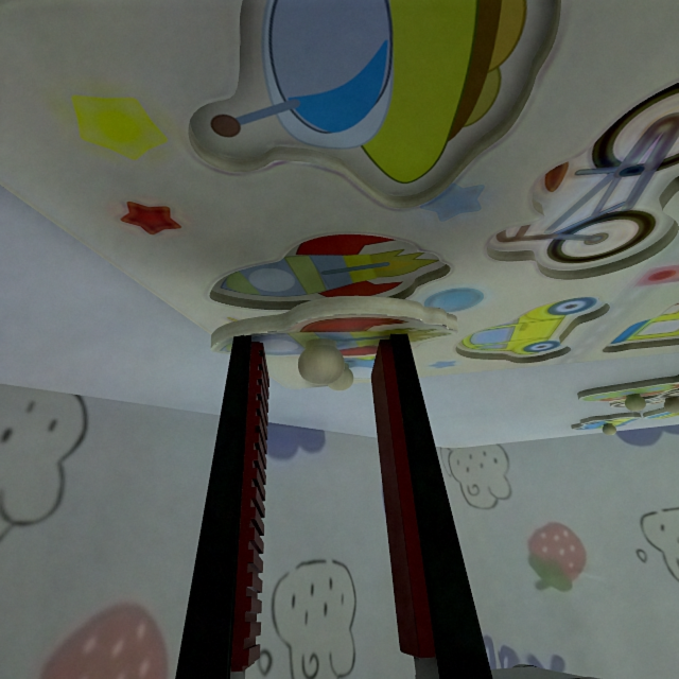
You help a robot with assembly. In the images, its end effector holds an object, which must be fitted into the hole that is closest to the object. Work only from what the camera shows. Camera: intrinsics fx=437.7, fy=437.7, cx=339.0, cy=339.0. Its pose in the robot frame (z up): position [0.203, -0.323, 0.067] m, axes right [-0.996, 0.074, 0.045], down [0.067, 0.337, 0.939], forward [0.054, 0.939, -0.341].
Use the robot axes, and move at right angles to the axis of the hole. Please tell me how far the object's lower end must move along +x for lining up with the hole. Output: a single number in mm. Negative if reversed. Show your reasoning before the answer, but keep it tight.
Move right ≈ -0.6 mm, along [-1.00, 0.08, 0.00]
Move to the far side ≈ 0.0 mm, along [0.08, 1.00, 0.00]
x: -0.6 × -1.0 + 0.0 × 0.08 = 0.6 mm
Final answer: 0.6
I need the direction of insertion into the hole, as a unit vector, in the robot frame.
[0.00, 0.00, -1.00]
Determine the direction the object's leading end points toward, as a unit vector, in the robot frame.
[-0.02, -0.09, -1.00]
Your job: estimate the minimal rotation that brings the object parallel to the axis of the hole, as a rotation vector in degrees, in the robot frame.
[5, -1, 0]
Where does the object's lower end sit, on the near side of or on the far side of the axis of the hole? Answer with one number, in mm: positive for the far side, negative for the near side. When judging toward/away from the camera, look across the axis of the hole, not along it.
0.0
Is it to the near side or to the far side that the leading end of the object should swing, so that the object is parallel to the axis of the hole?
far side
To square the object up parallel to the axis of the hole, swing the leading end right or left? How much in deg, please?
left, 1°
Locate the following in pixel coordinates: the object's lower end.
(331, 326)
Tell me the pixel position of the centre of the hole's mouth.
(327, 282)
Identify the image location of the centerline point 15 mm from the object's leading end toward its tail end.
(332, 378)
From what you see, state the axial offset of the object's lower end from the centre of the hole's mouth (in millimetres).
13.8 mm
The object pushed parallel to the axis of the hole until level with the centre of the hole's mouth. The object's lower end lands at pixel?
(329, 282)
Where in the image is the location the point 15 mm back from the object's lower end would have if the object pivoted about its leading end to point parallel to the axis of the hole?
(333, 377)
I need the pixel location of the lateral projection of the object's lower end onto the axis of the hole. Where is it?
(329, 326)
